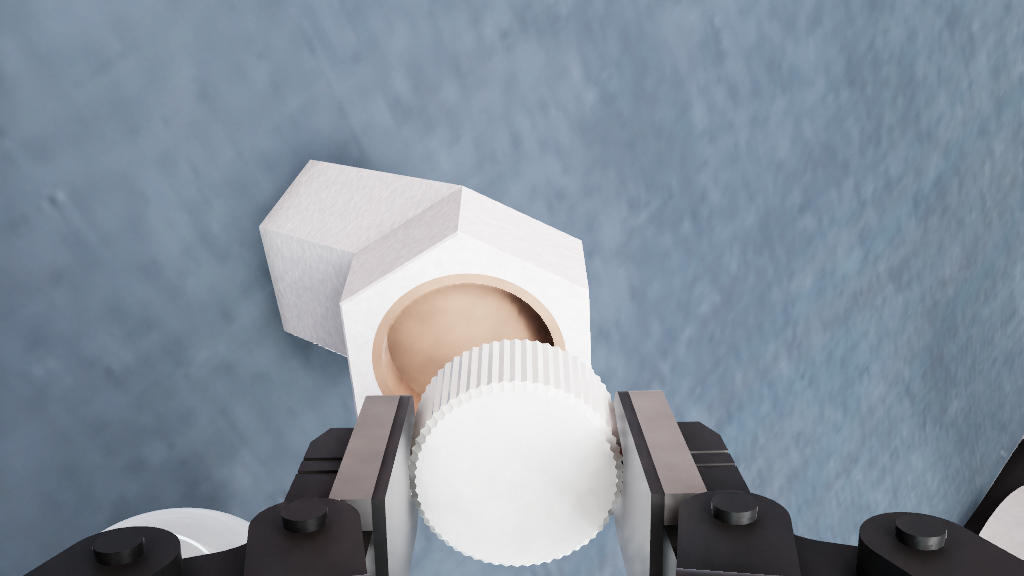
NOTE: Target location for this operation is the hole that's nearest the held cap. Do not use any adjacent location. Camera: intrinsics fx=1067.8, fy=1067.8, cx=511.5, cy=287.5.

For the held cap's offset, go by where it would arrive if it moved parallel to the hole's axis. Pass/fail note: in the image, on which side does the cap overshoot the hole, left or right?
Right
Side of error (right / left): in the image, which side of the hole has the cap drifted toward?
Right
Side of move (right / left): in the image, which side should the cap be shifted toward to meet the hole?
Left
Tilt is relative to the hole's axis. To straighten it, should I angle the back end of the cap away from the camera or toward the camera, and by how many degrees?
Away from the camera, 5 degrees
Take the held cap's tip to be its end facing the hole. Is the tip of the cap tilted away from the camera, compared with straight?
Yes
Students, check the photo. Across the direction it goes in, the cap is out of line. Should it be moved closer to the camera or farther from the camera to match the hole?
Farther
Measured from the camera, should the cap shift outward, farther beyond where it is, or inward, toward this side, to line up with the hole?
Outward
